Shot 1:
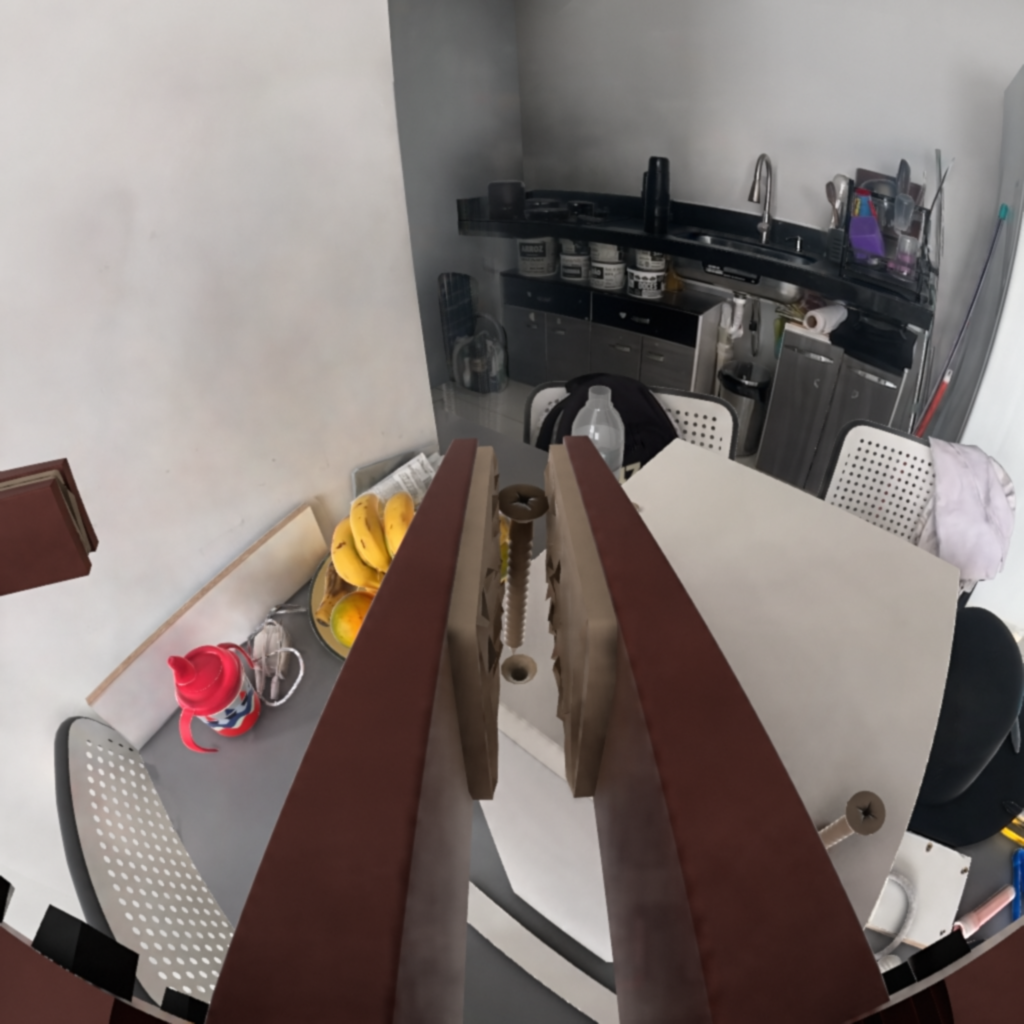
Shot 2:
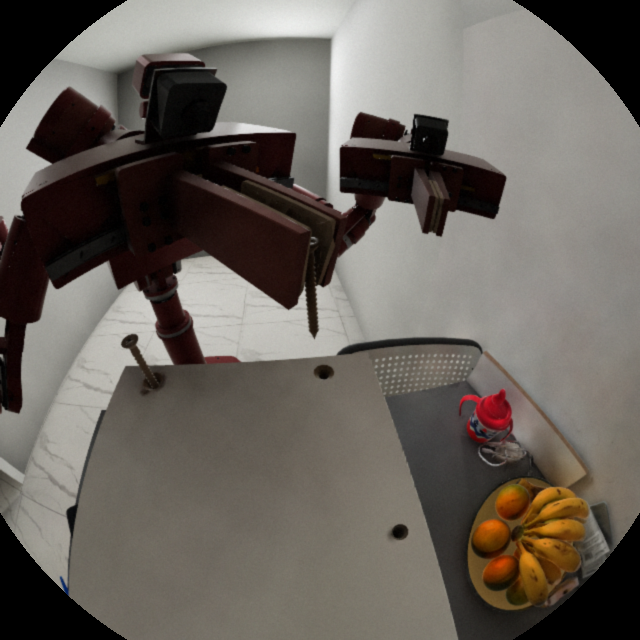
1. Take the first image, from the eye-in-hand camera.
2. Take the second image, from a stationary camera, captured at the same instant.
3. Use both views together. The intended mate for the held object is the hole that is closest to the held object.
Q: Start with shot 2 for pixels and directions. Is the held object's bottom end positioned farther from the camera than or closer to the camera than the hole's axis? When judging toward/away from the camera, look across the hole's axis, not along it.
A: Farther

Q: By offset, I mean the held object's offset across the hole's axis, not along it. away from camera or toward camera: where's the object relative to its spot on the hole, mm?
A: away from camera, 3.7 mm

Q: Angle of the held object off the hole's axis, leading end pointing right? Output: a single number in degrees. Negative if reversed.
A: +3.4

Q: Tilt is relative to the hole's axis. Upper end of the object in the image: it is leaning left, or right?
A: left

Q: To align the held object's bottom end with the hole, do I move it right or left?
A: Right

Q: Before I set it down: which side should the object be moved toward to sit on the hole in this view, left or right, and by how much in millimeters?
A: Right, 3.7 millimeters

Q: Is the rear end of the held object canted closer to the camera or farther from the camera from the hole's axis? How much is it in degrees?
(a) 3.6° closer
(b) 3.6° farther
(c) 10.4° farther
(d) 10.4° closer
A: a

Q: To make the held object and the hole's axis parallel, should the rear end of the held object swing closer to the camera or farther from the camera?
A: Farther
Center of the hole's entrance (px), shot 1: (519, 668)
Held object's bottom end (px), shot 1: (513, 654)
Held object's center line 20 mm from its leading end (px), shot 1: (517, 583)
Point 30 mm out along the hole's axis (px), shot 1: (511, 571)
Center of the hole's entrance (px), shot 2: (323, 372)
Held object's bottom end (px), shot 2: (314, 339)
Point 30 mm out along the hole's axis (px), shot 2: (326, 305)
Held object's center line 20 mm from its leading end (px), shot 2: (310, 292)
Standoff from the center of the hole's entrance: 13.0 mm
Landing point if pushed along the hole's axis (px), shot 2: (314, 364)
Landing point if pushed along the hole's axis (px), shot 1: (516, 689)

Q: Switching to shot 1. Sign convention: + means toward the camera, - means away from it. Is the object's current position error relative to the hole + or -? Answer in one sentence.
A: The error is +.

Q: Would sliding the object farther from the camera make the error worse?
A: No

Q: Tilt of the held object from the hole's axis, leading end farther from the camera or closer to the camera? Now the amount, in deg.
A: 0.8° farther
